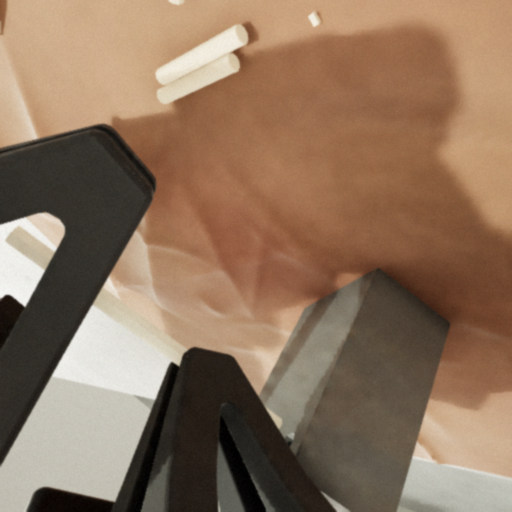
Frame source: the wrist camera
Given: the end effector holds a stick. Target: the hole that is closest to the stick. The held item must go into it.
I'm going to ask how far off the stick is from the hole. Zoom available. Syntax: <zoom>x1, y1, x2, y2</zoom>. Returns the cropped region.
<zoom>240, 380, 340, 480</zoom>
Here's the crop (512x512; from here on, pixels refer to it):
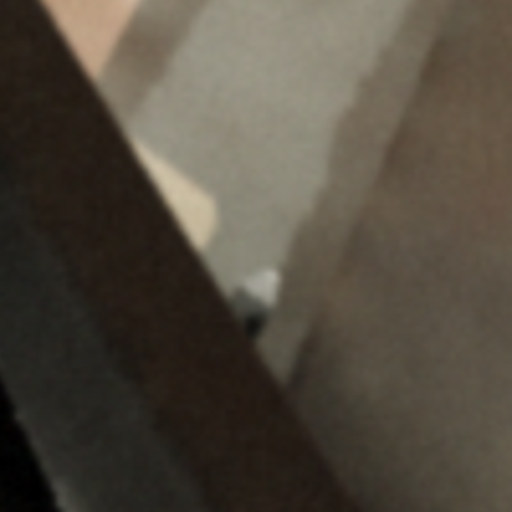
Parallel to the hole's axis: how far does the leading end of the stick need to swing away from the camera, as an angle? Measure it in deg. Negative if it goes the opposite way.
-12
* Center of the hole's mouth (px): [238, 322]
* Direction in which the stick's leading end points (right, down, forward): [0.72, 0.63, 0.29]
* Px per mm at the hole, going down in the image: 19.8
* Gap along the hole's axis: 5.1 mm
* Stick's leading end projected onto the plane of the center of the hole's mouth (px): [261, 287]
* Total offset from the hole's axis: 2.2 mm
